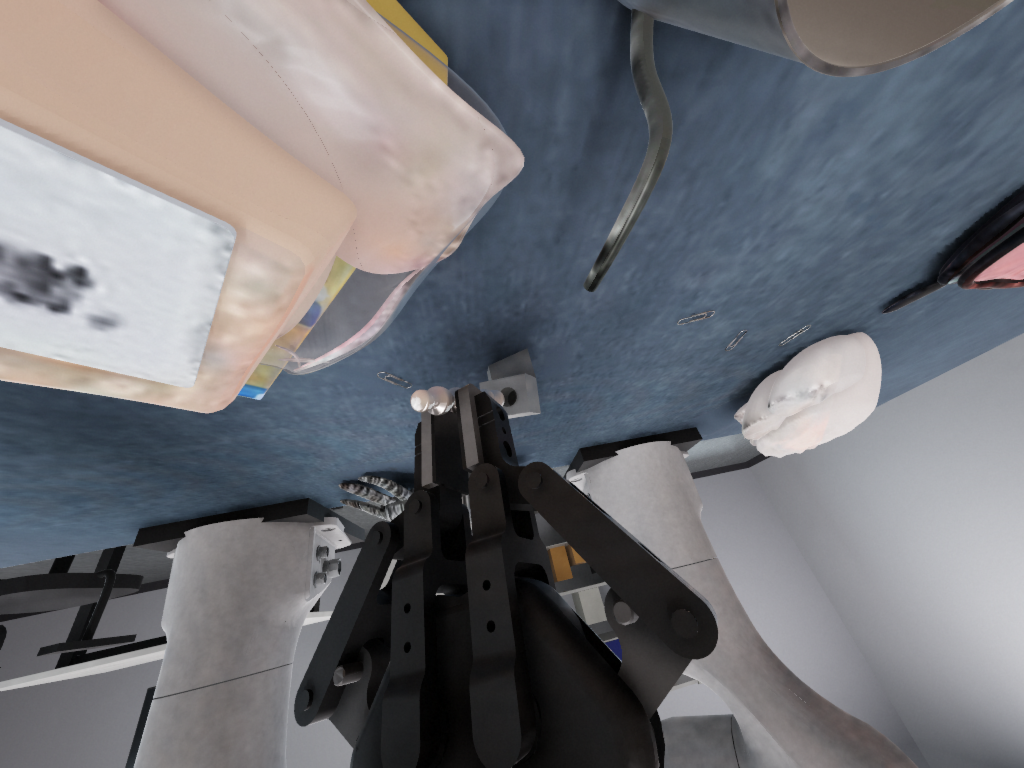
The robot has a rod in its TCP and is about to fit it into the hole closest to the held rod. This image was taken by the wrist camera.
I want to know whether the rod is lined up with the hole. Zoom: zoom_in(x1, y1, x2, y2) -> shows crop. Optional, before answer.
zoom_in(450, 360, 550, 460)
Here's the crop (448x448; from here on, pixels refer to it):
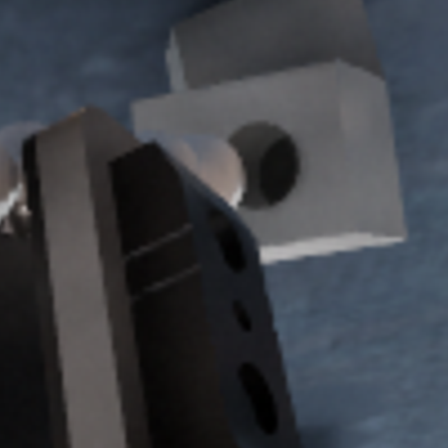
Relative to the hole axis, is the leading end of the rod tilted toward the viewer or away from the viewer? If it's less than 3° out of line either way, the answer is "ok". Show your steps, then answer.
If it were straight, the rod would be seen about 26° from end-on
It's seen about 20° from end-on
Its rear end leans 26 - 20 = 6° toward the viewer, so its leading end points away from the viewer
Answer: Away
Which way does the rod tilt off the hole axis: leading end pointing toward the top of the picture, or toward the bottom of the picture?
Up
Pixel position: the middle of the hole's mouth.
(258, 165)
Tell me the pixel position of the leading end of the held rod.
(205, 179)
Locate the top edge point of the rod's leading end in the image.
(213, 135)
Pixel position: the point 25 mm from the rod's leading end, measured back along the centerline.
(129, 179)
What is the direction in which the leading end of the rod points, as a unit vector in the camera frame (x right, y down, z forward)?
[0.30, 0.04, 0.95]
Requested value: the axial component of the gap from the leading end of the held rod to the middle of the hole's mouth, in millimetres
12.6
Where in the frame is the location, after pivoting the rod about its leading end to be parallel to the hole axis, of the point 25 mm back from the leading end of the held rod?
(111, 160)
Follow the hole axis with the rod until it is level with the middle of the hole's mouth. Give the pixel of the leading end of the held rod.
(244, 186)
